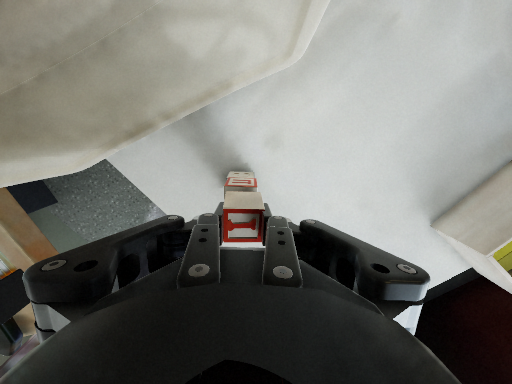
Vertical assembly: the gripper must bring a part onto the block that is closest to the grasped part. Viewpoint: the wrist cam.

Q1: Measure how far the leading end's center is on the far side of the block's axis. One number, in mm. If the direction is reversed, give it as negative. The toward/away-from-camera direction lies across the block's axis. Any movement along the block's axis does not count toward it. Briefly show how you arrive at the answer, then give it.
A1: Leading end at (243, 206), block at (240, 201)
Gap along the axis ≈ 5.1 mm
Pushed straight on, it lands at (243, 204)
Its miss has a component of 2.1 px to the far side
Scale that way ≈ 1.01 px/mm
Offset = 2.1 / 1.01 = 2.1 mm
Final answer: 2.1
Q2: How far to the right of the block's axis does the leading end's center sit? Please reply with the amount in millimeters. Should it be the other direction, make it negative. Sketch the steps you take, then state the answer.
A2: Leading end at (243, 206), block at (240, 201)
Gap along the axis ≈ 5.1 mm
Pushed straight on, it lands at (243, 204)
Its miss has a component of 3.0 px right
Scale that way ≈ 1.1 px/mm
Offset = 3.0 / 1.1 = 2.7 mm
Final answer: 2.7
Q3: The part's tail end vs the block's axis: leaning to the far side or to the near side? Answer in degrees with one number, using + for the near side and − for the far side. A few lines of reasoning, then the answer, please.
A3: If it were straight, the part would be seen about 24° from end-on
It's seen about 29° from end-on
Its tail end leans 29 - 24 = 5° to the far side, so its leading end points to the near side
Final answer: -5
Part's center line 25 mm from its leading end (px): (243, 222)
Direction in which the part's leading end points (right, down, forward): [-0.08, -0.42, 0.90]
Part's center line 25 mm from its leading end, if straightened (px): (241, 220)
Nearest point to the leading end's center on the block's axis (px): (240, 204)
